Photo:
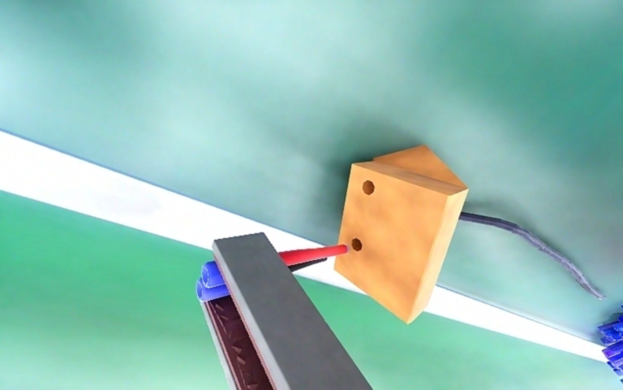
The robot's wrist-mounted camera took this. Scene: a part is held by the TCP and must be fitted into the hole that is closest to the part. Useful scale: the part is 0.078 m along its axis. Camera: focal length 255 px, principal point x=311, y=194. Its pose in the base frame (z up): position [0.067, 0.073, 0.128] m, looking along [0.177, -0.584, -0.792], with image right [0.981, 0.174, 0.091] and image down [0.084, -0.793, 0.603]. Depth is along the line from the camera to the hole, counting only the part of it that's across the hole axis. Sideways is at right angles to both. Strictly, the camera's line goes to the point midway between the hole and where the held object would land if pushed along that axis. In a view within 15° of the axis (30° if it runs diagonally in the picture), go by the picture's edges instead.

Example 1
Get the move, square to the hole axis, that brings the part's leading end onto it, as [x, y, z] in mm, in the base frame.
[2.2, 4.9, 2.2]

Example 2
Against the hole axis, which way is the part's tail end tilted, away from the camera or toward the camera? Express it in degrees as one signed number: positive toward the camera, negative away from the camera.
4

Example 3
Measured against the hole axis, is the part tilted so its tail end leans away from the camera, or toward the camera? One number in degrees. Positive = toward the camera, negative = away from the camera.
4

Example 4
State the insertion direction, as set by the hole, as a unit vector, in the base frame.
[0.83, -0.13, -0.54]

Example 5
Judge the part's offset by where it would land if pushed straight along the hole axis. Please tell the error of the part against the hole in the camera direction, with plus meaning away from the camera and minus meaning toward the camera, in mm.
+5.8 mm

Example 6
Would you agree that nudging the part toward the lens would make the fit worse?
No

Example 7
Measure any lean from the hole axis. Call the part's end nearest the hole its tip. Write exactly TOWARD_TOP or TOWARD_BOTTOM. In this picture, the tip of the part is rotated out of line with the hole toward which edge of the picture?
TOWARD_BOTTOM

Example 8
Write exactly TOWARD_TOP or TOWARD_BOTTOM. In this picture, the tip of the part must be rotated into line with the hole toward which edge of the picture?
TOWARD_TOP
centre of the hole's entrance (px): x=356, y=244
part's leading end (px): x=347, y=248
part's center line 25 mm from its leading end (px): x=314, y=255
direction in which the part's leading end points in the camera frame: [0.75, -0.01, 0.67]
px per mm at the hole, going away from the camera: 1.3
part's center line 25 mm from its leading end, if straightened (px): x=314, y=262
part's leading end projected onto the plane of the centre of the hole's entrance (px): x=349, y=247
